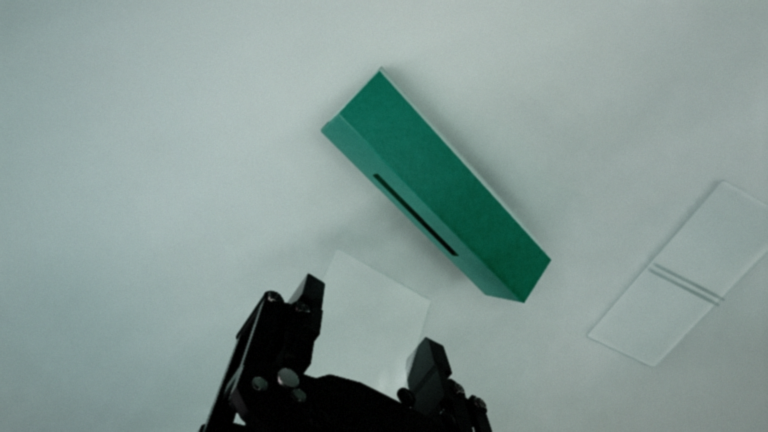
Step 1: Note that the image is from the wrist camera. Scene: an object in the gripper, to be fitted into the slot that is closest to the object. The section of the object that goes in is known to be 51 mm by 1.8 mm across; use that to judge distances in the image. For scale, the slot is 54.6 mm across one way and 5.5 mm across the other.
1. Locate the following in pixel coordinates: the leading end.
(386, 274)

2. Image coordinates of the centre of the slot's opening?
(416, 216)

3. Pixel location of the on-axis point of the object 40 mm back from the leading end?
(352, 361)

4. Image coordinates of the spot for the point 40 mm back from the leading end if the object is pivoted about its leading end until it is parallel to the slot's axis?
(328, 349)

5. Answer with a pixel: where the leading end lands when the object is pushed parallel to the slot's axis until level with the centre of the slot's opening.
(422, 227)

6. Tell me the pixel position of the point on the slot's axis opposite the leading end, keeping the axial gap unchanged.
(379, 264)

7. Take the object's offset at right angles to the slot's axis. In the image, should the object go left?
Yes

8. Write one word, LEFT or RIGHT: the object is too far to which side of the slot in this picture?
RIGHT

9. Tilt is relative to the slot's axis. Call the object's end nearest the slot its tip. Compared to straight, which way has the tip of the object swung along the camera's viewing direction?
Away from the camera

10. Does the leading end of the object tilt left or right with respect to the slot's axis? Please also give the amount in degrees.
Left, 15°

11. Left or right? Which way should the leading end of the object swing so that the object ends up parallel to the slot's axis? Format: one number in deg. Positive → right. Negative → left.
15

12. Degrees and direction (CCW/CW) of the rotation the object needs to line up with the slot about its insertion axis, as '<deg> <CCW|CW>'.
7 CW

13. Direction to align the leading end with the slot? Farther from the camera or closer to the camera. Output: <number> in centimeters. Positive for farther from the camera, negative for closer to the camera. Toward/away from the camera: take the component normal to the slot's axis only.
-0.7

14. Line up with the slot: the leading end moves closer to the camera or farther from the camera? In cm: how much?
Closer, 0.7 cm
